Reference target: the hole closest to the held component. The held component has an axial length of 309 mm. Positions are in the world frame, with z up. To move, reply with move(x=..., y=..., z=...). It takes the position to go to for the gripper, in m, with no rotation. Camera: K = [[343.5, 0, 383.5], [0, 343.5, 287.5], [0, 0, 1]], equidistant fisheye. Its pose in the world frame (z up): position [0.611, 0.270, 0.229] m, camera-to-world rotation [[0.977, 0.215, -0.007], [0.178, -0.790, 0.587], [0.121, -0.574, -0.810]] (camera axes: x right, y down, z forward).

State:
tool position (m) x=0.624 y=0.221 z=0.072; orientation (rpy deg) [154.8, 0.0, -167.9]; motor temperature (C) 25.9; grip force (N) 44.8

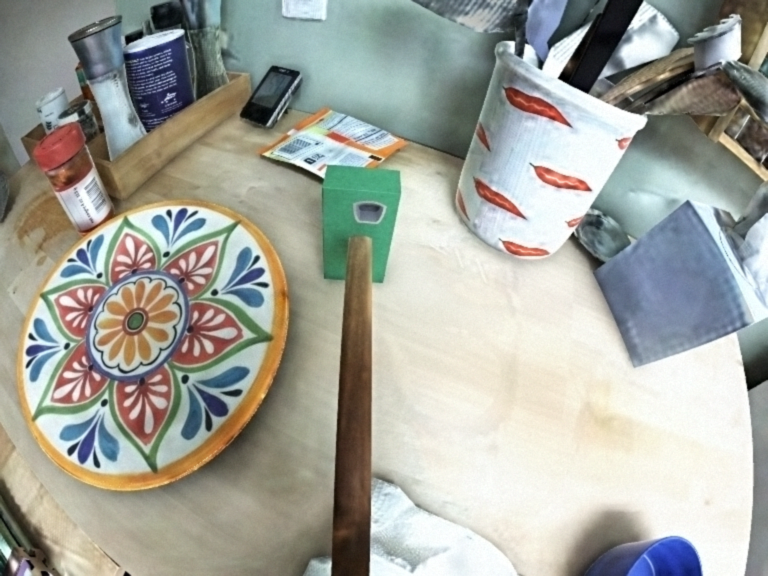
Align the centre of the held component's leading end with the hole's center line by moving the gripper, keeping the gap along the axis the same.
move(x=0.628, y=0.222, z=0.080)
